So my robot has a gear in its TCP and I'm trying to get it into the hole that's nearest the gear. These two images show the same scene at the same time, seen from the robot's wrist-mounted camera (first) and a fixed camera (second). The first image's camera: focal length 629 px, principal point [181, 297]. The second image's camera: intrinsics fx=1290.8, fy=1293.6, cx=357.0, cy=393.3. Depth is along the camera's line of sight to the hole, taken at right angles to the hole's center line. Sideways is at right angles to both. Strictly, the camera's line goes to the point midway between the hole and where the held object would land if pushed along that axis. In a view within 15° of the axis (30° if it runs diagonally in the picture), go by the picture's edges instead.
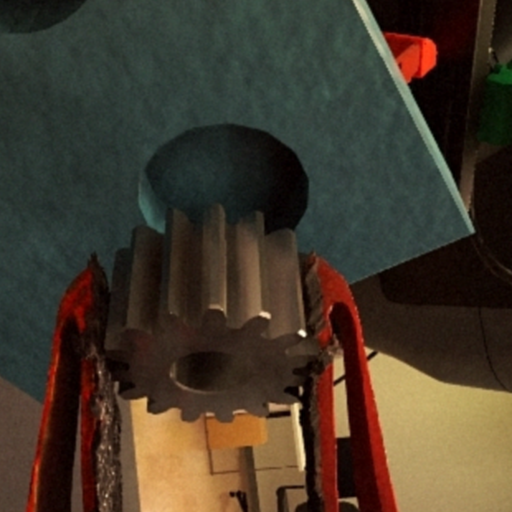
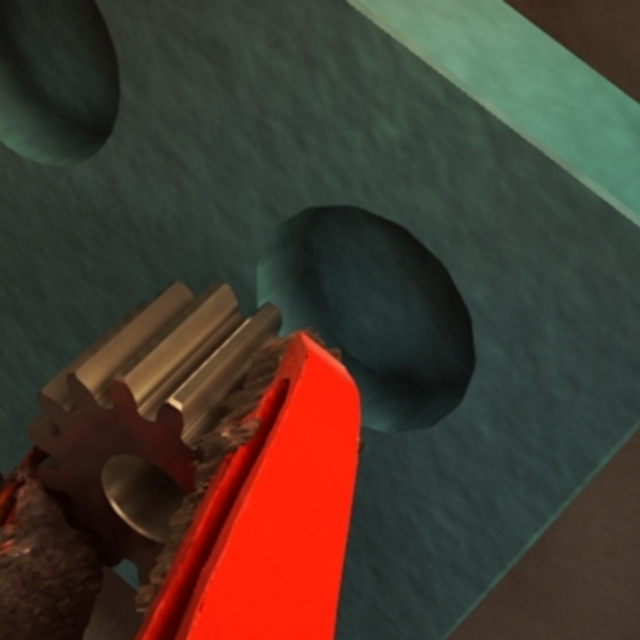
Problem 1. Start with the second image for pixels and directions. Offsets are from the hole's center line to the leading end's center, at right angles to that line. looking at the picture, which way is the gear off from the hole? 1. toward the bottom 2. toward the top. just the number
2
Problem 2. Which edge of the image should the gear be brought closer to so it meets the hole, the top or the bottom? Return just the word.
bottom
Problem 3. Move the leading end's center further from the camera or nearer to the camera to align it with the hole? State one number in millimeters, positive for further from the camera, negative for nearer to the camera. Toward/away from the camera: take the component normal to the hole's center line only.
-1
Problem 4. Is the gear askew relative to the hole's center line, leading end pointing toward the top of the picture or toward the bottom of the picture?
Up
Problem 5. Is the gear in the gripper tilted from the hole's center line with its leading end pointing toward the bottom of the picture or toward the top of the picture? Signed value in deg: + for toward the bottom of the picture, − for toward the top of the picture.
-5
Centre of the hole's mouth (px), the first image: [222, 198]
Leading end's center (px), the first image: [211, 274]
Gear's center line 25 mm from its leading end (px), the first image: [210, 372]
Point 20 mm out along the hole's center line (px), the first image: [222, 252]
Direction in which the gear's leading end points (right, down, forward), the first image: [0.03, -0.78, 0.62]
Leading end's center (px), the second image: [242, 398]
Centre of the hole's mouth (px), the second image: [361, 323]
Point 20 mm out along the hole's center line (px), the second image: [296, 380]
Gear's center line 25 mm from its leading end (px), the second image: [149, 499]
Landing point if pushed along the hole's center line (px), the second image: [343, 312]
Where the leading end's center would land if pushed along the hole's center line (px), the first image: [212, 190]
